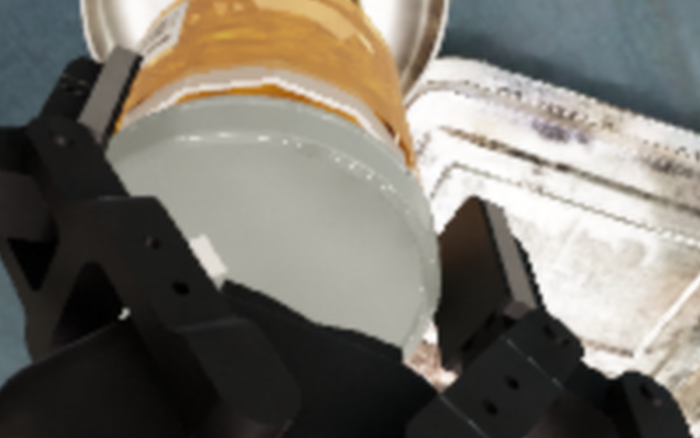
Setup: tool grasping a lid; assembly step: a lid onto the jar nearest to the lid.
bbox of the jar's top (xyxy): [97, 79, 411, 341]
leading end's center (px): [246, 252]
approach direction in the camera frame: [0.11, -0.55, 0.83]
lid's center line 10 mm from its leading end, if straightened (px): [244, 279]
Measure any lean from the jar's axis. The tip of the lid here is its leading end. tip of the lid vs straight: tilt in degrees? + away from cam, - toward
-5°
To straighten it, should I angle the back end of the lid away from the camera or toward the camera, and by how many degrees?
Toward the camera, 5 degrees
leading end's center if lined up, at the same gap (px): [248, 252]
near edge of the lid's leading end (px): [258, 94]
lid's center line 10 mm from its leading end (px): [243, 282]
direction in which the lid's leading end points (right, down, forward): [0.14, -0.62, 0.77]
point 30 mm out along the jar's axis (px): [244, 302]
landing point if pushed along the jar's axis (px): [248, 223]
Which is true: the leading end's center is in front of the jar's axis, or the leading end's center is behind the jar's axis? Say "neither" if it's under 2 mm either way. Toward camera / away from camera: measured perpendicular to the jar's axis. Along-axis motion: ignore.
neither
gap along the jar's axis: 12 mm
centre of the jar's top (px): [250, 223]
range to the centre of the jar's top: 20.8 cm
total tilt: 5°
